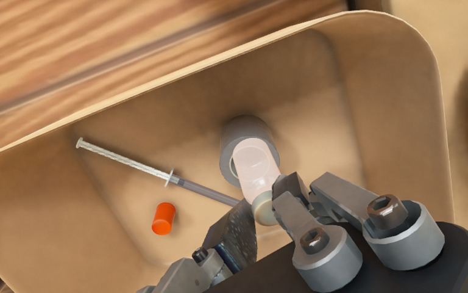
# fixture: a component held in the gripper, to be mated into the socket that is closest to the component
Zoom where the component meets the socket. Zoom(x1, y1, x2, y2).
zoom(140, 70, 320, 250)
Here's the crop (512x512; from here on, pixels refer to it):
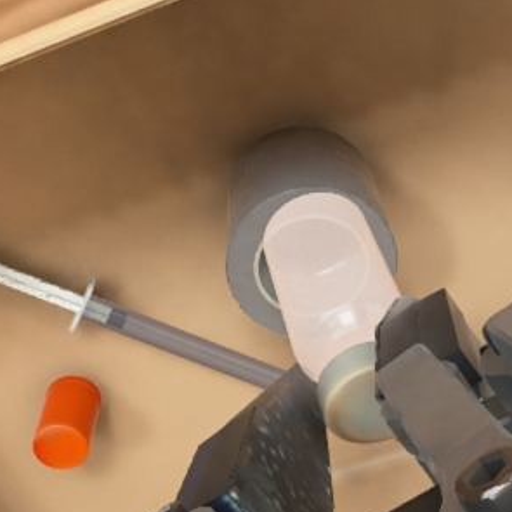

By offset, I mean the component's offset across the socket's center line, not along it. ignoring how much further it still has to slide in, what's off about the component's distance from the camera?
it's too close

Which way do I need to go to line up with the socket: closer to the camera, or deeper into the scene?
Deeper into the scene.

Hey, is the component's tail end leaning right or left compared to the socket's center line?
right

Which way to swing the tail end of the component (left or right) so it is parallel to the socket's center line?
left

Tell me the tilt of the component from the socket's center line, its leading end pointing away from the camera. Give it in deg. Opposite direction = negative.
-11

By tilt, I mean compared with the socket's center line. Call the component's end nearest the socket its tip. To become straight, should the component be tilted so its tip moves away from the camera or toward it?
It should be tilted so its tip moves away from the camera.

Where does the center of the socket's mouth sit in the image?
[312, 267]

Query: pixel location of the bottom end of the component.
[313, 233]

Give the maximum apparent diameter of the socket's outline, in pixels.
108 px

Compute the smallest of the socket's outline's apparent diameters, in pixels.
94 px

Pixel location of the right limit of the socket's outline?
[365, 258]

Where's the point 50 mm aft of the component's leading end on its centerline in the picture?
[376, 399]

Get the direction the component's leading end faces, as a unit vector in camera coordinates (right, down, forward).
[-0.18, -0.57, 0.80]

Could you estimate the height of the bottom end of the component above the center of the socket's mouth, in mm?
15.5 mm

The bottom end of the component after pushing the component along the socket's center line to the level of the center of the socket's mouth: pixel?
[308, 204]

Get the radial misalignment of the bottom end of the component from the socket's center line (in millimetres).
16.9 mm
